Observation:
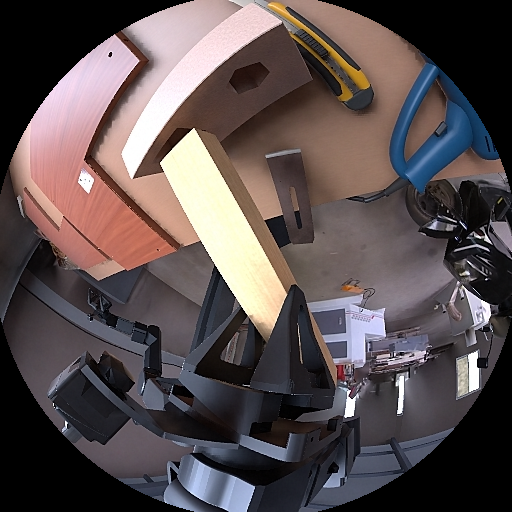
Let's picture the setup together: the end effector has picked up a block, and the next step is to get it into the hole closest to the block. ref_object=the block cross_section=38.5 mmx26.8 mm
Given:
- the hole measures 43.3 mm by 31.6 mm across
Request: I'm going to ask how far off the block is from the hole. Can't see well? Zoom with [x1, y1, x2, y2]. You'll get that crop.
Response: [30, 40, 320, 330]
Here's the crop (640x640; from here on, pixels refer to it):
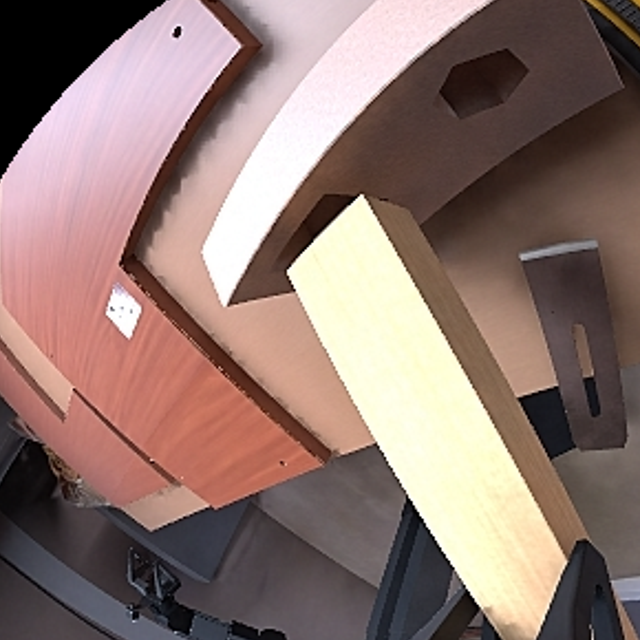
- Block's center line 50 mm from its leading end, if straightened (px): (413, 357)
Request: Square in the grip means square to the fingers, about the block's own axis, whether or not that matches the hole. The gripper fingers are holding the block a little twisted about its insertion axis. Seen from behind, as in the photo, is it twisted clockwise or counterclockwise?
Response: Clockwise
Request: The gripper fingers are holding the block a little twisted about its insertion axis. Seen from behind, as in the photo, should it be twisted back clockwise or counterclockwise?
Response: Counterclockwise
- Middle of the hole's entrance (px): (325, 234)
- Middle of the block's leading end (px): (346, 237)
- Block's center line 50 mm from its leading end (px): (413, 357)
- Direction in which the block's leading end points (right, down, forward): [-0.48, -0.85, -0.20]
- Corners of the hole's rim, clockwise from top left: (324, 193), (388, 199), (326, 266), (266, 273)
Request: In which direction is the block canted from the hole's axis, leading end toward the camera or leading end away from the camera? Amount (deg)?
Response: Away, 1°
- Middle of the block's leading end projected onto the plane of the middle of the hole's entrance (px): (333, 212)
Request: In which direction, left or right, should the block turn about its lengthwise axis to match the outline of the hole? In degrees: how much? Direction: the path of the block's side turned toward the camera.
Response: Left, 9°
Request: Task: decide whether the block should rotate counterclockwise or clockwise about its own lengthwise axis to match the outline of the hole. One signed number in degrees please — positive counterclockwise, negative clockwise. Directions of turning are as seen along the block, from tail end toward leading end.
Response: +9
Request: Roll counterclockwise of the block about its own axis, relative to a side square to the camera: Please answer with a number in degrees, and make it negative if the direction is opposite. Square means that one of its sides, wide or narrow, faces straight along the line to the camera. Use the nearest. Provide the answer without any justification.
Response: +30
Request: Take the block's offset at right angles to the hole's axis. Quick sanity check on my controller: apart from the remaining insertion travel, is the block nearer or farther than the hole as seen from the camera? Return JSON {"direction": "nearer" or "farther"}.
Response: {"direction": "nearer"}
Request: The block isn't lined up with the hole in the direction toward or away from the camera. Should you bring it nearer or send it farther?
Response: Farther
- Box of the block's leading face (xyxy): [285, 192, 408, 271]
